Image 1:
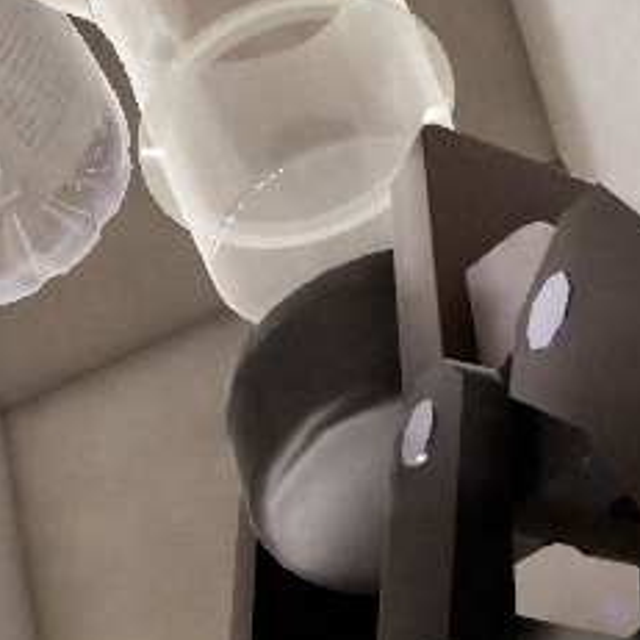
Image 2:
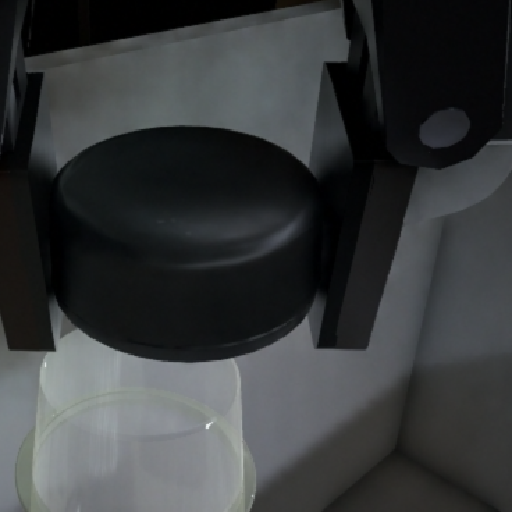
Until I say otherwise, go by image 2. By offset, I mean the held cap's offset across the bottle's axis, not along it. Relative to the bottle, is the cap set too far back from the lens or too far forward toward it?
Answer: Too far back from the lens, 5.6 mm.
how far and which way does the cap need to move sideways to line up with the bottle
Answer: 5.9 mm left
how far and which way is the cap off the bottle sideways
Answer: 5.9 mm right
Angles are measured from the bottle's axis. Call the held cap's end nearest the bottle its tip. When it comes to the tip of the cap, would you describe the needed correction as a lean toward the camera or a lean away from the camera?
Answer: Toward
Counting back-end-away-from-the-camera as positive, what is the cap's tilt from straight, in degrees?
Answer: -7 degrees
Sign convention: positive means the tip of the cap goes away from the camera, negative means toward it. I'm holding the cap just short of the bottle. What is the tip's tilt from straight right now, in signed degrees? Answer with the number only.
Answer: 7
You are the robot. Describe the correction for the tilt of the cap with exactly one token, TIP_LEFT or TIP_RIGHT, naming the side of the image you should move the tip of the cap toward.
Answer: TIP_LEFT
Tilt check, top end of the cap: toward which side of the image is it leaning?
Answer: Left
